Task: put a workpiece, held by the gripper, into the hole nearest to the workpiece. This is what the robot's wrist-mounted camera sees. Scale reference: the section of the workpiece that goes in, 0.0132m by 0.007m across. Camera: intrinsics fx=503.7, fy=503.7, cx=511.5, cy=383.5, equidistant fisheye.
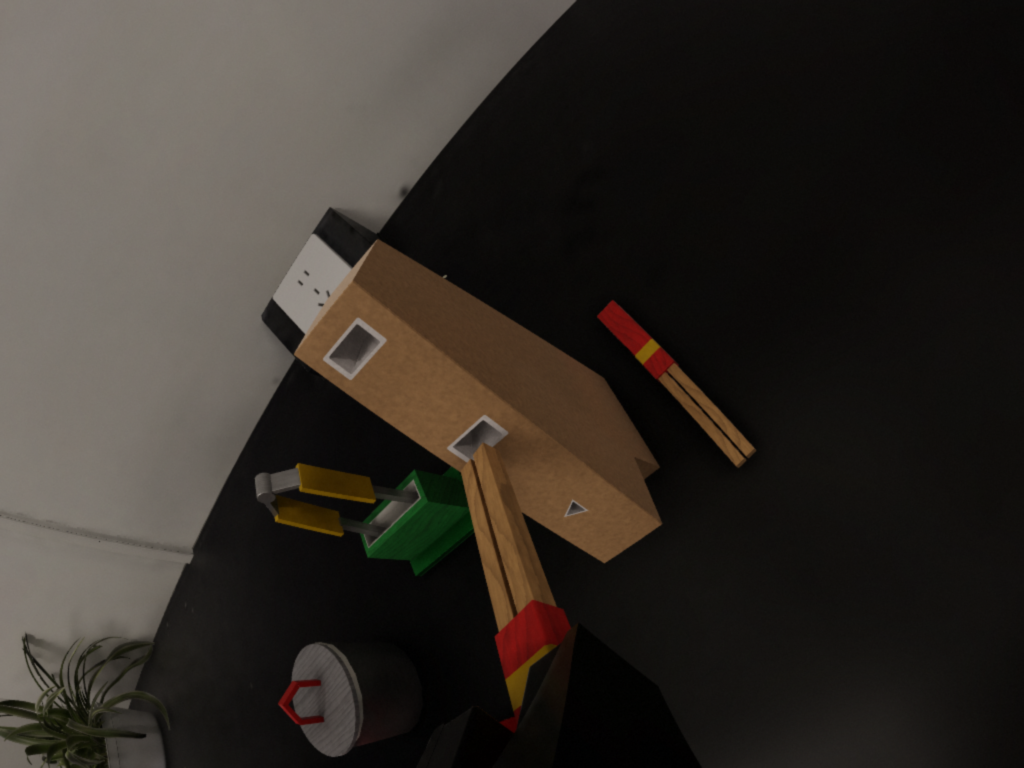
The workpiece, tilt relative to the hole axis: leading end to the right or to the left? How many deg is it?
left, 7 degrees
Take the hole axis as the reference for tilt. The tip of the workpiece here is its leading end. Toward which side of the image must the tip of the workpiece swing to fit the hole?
Right
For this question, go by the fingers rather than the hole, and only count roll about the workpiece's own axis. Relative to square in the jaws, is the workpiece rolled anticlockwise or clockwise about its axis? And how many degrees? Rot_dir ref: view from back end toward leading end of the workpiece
anticlockwise, 7 degrees
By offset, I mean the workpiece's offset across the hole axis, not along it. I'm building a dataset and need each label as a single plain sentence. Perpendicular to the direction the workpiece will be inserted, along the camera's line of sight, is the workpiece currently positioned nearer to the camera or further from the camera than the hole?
It is positioned further from the camera.
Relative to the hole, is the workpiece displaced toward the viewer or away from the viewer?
Away from the viewer
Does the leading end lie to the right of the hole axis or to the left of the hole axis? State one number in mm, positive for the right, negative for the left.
0
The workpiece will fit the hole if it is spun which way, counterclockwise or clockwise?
clockwise
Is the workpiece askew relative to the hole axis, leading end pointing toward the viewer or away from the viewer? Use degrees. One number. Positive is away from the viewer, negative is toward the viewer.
+7
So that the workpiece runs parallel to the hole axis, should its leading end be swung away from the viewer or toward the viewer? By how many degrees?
toward, 7 degrees
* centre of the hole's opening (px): (477, 440)
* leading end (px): (479, 461)
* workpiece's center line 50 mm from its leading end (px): (511, 567)
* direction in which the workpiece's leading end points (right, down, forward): [-0.21, -0.41, 0.89]
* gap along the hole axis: 8 mm
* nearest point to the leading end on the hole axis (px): (478, 456)
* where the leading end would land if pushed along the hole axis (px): (479, 445)
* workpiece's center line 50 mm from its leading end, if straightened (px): (487, 584)
